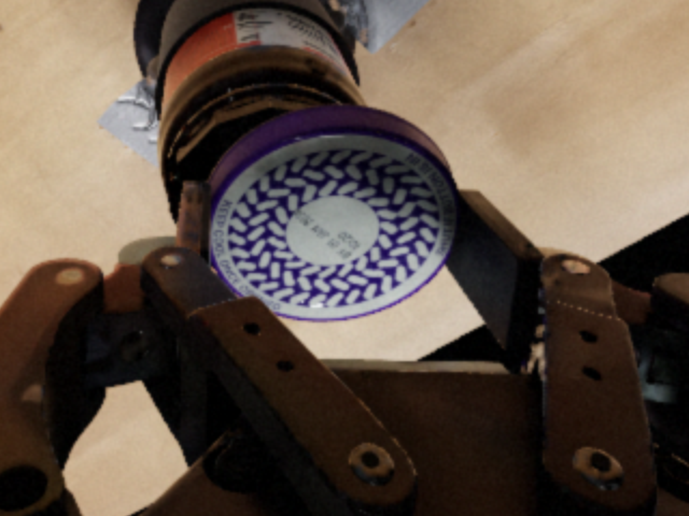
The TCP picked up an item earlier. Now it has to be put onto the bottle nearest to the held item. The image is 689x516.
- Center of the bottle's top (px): [275, 202]
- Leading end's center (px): [327, 210]
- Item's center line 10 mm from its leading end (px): [333, 236]
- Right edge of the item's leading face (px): [453, 186]
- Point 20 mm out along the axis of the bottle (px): [282, 248]
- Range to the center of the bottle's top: 18.0 cm
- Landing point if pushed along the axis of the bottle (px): [321, 190]
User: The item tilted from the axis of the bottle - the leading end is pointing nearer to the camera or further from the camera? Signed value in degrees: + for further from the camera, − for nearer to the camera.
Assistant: -5
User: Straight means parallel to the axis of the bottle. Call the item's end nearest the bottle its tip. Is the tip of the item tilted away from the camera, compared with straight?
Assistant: No
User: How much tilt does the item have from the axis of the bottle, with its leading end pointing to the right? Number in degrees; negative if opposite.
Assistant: +1
